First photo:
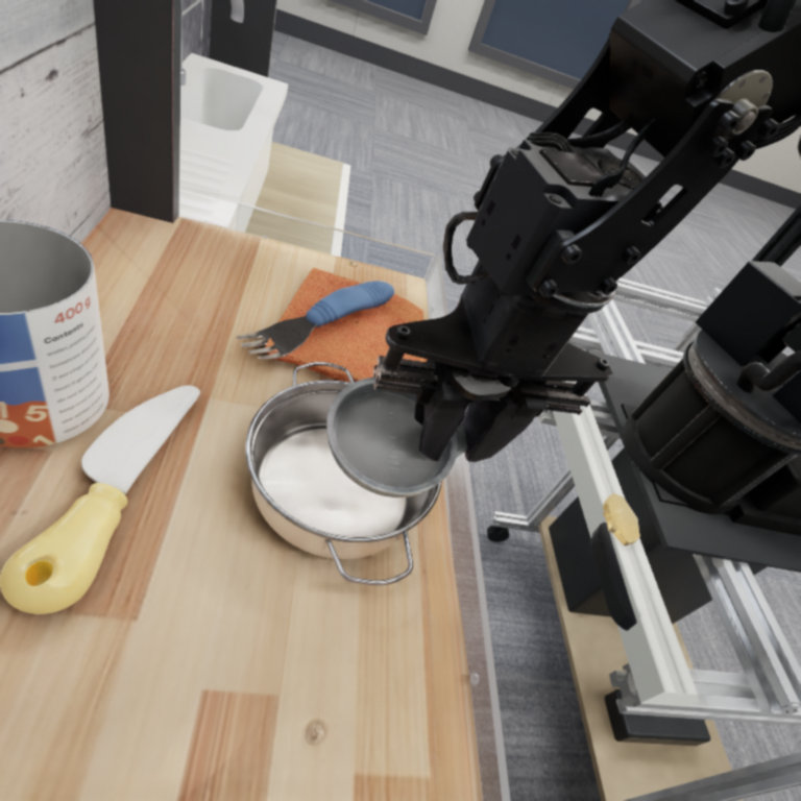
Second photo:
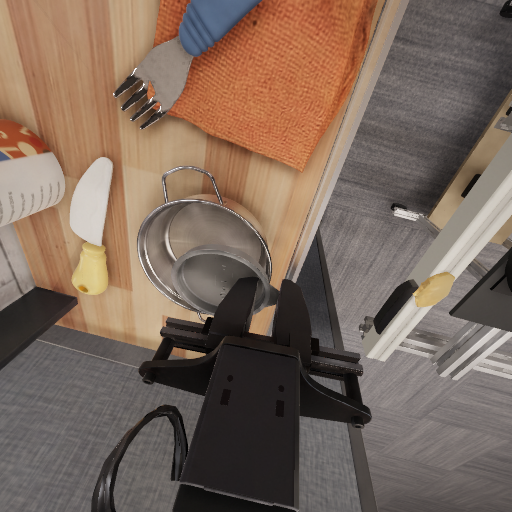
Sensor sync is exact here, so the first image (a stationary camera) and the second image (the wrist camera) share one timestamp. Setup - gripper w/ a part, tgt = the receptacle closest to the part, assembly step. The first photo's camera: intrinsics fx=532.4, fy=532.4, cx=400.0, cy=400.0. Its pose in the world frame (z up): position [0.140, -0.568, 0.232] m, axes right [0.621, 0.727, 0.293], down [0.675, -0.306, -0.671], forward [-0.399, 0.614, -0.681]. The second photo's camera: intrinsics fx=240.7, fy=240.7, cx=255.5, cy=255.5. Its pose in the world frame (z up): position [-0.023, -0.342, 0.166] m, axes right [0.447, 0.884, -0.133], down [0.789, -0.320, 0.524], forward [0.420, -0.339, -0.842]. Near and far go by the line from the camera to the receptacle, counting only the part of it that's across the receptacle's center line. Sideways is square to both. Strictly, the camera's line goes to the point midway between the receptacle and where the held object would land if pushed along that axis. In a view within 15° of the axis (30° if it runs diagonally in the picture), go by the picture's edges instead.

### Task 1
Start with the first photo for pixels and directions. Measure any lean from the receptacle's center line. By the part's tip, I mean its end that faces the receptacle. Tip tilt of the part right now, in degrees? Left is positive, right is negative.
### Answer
+3°
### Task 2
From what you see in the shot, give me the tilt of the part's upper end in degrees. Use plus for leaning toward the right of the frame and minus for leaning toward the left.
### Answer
3°
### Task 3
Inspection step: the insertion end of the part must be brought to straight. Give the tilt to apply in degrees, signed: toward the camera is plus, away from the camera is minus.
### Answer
8°
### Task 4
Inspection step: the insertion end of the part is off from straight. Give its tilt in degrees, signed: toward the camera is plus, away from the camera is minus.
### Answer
-8°
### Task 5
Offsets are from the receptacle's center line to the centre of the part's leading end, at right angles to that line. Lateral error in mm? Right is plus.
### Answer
16.3 mm
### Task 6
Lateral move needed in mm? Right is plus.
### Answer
-16.3 mm
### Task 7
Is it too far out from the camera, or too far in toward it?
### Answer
Too far out from the camera, 6.3 mm.
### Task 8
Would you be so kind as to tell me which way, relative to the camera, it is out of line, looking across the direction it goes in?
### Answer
Away from the camera
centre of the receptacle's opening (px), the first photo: [349, 450]
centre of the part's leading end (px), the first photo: [389, 440]
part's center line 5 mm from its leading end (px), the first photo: [392, 434]
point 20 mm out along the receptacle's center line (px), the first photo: [358, 424]
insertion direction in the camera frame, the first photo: [-0.29, 0.67, 0.68]
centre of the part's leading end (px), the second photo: [223, 279]
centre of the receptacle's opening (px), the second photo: [203, 265]
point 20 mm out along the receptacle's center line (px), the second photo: [193, 283]
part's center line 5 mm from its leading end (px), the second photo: [221, 285]
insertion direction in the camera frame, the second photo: [0.13, -0.52, 0.84]
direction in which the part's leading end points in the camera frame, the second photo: [0.15, -0.64, 0.76]
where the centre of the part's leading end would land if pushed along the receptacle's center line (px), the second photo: [227, 270]
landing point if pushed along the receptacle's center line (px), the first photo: [383, 453]
